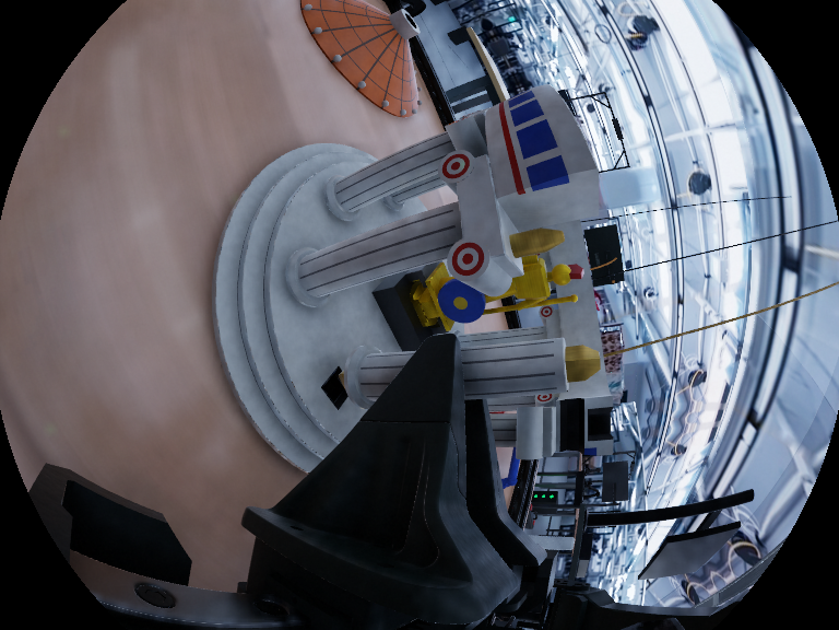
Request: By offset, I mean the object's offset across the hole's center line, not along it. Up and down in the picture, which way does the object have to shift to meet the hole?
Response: Down

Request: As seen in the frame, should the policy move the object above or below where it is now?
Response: Below

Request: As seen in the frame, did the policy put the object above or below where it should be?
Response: Above

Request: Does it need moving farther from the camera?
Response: Yes.

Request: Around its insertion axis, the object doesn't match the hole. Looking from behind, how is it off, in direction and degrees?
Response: Clockwise by 9°

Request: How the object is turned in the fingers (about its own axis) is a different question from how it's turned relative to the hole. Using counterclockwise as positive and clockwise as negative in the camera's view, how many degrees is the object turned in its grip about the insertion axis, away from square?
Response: -29°

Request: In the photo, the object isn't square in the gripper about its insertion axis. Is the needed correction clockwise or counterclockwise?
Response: Counterclockwise
